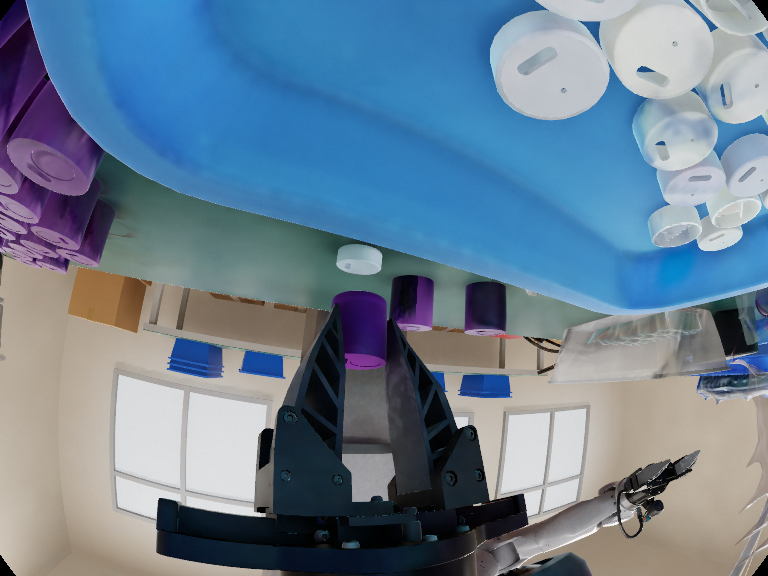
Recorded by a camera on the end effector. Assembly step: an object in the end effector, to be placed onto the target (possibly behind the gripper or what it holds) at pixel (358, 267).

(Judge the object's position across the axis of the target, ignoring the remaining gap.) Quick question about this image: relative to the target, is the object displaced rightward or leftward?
It's displaced rightward.
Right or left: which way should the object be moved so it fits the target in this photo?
left
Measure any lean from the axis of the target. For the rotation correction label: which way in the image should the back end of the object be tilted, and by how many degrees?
Left, 2°
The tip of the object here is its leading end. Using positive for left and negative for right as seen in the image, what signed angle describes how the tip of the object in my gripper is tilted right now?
2°
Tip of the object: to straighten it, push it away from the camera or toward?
Toward
